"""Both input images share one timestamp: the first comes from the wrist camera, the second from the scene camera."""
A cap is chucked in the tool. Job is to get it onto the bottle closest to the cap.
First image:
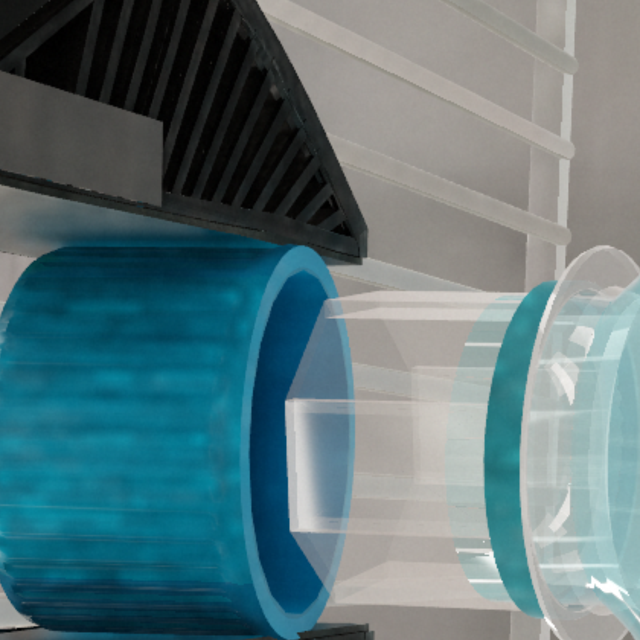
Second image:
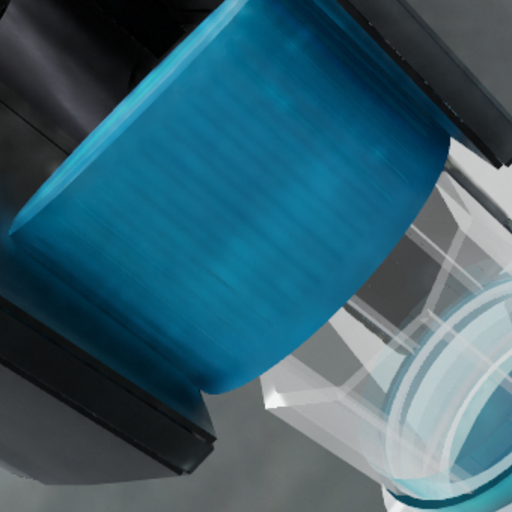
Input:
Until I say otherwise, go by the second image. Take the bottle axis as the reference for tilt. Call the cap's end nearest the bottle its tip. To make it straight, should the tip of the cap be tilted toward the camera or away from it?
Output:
The tip should be tilted 11° away from the camera.

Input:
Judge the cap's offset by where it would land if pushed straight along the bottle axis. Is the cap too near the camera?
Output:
No

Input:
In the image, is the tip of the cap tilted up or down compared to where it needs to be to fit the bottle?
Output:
down

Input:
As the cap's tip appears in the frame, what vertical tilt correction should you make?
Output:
Tip tilted up

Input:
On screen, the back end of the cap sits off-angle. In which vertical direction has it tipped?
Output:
Up
